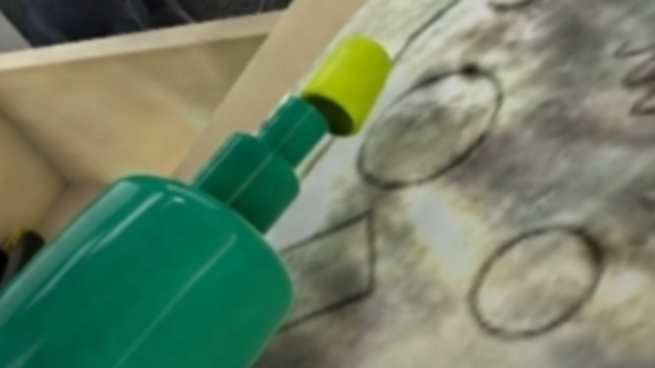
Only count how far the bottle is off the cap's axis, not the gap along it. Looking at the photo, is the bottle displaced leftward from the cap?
Yes

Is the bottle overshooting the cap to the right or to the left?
left

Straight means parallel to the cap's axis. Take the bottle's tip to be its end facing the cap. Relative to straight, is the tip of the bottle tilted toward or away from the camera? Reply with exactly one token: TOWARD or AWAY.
TOWARD

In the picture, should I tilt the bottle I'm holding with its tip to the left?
Yes

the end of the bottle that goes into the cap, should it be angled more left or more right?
left
